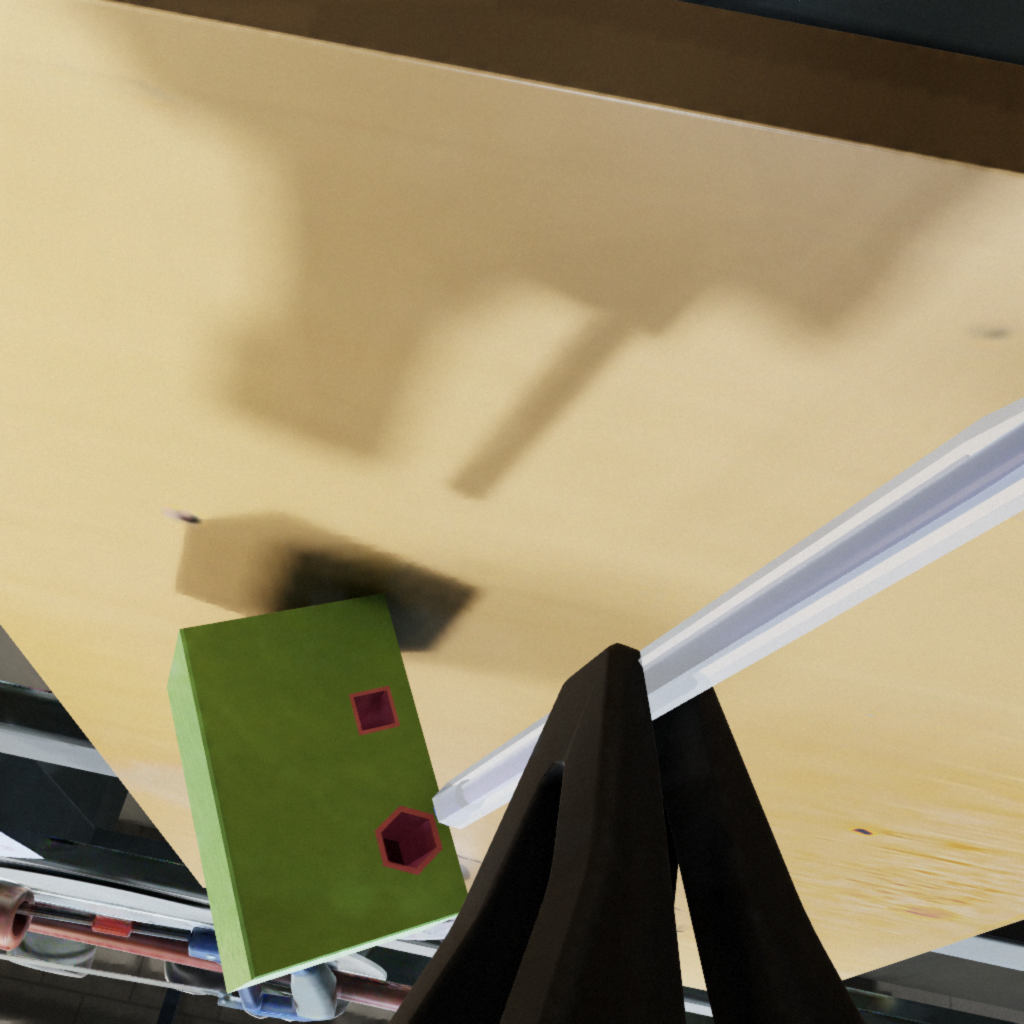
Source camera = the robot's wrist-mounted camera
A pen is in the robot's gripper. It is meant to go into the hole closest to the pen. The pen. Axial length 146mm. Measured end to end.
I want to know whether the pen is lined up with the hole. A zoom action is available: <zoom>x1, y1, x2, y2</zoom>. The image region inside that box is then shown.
<zoom>320, 690, 570, 940</zoom>
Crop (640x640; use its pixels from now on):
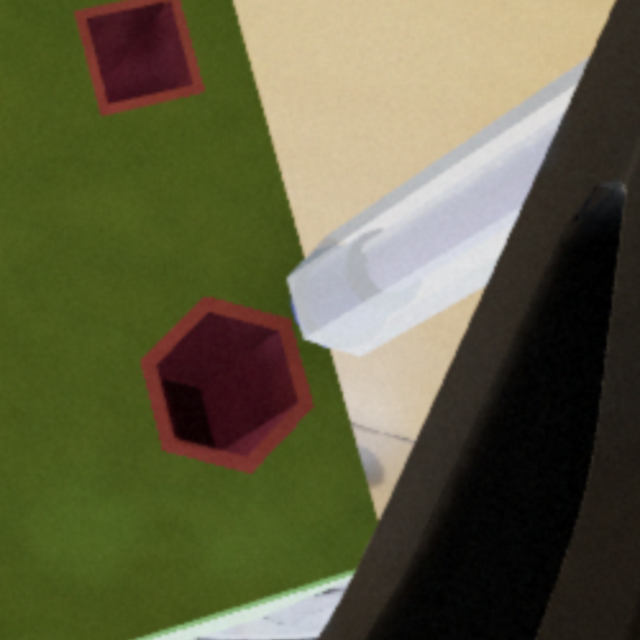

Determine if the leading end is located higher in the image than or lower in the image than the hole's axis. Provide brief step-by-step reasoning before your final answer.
Leading end at [336, 307], hole at [227, 383]
Gap along the axis ≈ 36.1 mm
Pushed straight in, it lands at [204, 401]
Its miss has a component of 18.9 px down in the image
Scale that way ≈ 13.15 px/mm
Offset = 18.9 / 13.15 = 1.4 mm
Answer: lower

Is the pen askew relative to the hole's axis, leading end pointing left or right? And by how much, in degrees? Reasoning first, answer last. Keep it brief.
Leading end at [336, 307]
30 mm back along its center line: [519, 192]
If it were straight, that would be at [484, 201]
The difference has a component of 36.0 px right
At about 16.22 px/mm, that's 36.0 / 16.22 = 2.2 mm
Its tail end leans asin(2.2 / 30) = 4° that way, so its leading end points left
Answer: 4 deg left

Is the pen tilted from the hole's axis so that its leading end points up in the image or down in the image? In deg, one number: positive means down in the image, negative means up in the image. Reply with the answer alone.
+1

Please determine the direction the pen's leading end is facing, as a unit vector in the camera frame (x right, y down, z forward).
[-0.40, 0.44, 0.80]

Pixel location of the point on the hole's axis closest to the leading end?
[362, 287]

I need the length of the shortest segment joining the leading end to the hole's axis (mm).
2.3
